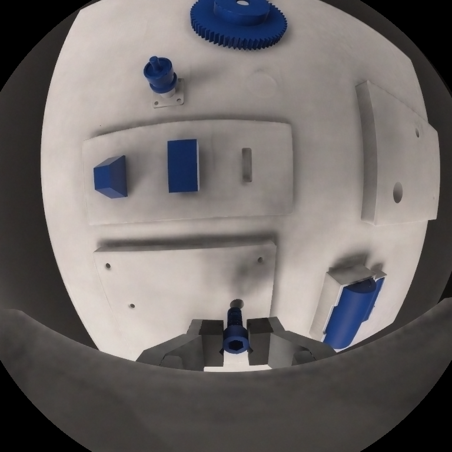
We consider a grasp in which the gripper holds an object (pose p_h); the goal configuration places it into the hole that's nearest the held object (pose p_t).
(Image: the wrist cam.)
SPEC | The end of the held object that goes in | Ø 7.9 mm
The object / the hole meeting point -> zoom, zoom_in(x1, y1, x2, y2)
zoom_in(190, 280, 290, 380)
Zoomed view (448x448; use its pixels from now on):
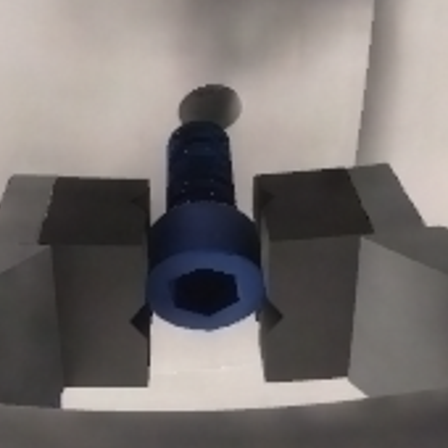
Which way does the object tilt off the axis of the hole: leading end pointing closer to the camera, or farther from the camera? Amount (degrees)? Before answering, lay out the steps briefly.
Leading end at (198, 143)
20 mm back along its center line: (202, 243)
If it were straight, that would be at (223, 258)
The difference has a component of 17.2 px closer to the camera
At about 5.62 px/mm, that's 17.2 / 5.62 = 3.1 mm
Its back end leans asin(3.1 / 20) = 9° that way, so its leading end points farther from the camera
Final answer: 9° farther
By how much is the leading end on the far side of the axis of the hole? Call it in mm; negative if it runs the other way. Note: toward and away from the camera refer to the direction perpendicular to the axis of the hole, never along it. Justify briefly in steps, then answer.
Leading end at (198, 143), hole at (210, 110)
Gap along the axis ≈ 9.2 mm
Pushed straight in, it lands at (189, 99)
Its miss has a component of 14.7 px closer to the camera
Scale that way ≈ 5.4 px/mm
Offset = 14.7 / 5.4 = 2.7 mm
Final answer: -2.7
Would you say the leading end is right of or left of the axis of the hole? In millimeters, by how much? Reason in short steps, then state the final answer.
Leading end at (198, 143), hole at (210, 110)
Gap along the axis ≈ 9.2 mm
Pushed straight in, it lands at (189, 99)
Its miss has a component of 18.8 px left
Scale that way ≈ 7.28 px/mm
Offset = 18.8 / 7.28 = 2.6 mm
Final answer: 2.6 mm left
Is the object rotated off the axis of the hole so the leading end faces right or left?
right
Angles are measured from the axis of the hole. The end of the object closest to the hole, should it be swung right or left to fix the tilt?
It should be swung left.
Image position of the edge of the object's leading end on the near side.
(192, 118)
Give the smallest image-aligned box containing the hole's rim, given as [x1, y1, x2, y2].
[179, 85, 241, 133]
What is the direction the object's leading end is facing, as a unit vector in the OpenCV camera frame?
[0.02, -0.12, 0.99]
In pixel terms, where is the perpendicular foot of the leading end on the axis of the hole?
(221, 153)
